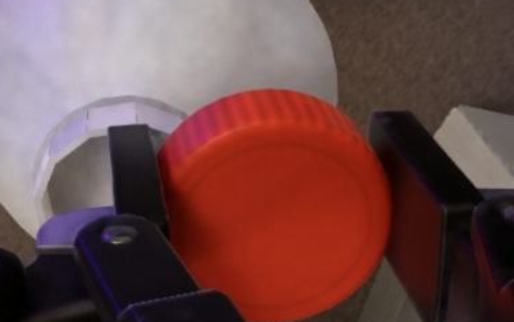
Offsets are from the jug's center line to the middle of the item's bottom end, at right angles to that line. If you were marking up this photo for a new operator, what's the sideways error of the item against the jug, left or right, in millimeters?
Right, 23.9 mm

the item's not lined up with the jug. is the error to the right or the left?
to the right

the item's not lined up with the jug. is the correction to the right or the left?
to the left

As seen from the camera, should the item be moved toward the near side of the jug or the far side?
far

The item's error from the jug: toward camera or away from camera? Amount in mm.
Toward camera, 2.3 mm.

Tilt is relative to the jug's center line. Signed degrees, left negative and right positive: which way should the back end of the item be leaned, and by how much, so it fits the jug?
-2°
